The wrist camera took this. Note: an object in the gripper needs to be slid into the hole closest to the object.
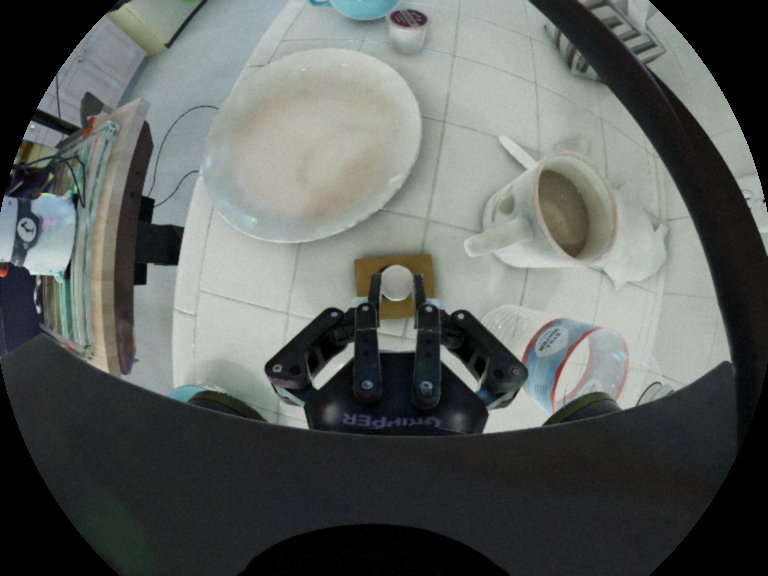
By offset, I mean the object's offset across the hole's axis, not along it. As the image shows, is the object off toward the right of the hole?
Yes
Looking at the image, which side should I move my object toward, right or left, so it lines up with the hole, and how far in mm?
Left, 2.2 mm
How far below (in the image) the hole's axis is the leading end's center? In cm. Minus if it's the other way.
0.05
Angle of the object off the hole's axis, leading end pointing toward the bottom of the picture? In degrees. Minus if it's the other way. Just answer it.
7.4
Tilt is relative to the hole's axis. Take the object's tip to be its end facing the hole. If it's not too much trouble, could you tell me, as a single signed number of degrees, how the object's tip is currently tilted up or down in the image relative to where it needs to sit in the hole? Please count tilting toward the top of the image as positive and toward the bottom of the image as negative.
-7.4°
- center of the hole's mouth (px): (392, 282)
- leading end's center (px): (396, 283)
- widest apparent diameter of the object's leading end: 34 px
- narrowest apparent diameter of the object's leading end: 33 px
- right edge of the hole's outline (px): (409, 282)
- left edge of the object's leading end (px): (379, 283)
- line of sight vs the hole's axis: 2.5 degrees
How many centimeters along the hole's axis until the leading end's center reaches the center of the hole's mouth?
Hard to tell from nearly end-on: roughly 1.50 to 3.90 cm. A side view would settle it.
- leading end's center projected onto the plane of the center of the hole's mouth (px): (394, 282)
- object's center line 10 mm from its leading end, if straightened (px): (397, 284)
